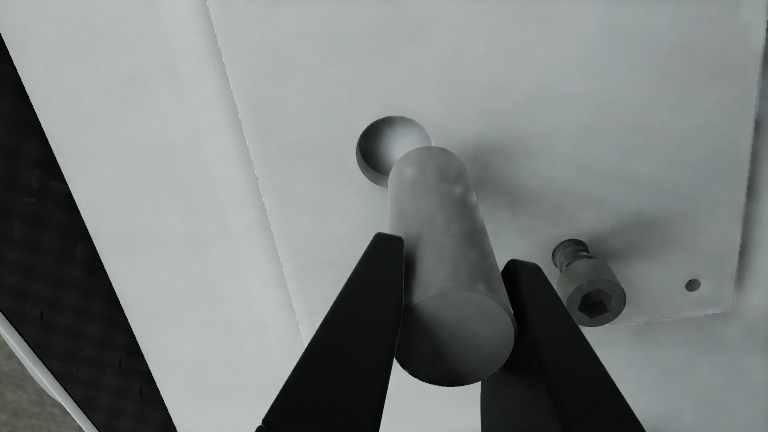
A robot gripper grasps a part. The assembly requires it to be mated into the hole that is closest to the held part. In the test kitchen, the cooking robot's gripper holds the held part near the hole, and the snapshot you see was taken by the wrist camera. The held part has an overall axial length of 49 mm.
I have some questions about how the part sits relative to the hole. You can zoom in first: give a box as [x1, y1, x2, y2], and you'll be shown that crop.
[180, 30, 570, 420]
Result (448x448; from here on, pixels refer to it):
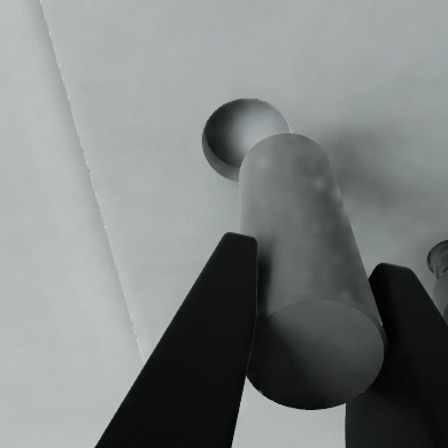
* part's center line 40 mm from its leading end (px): (306, 308)
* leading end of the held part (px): (285, 176)

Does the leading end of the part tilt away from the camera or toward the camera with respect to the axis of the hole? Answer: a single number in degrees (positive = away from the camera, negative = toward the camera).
0

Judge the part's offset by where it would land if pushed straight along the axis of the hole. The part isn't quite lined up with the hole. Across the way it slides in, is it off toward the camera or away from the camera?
away

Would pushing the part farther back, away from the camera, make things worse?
Yes
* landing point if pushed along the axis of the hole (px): (281, 144)

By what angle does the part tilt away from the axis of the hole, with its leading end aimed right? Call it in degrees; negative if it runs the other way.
-1
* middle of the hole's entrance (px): (247, 142)
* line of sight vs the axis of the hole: 21°
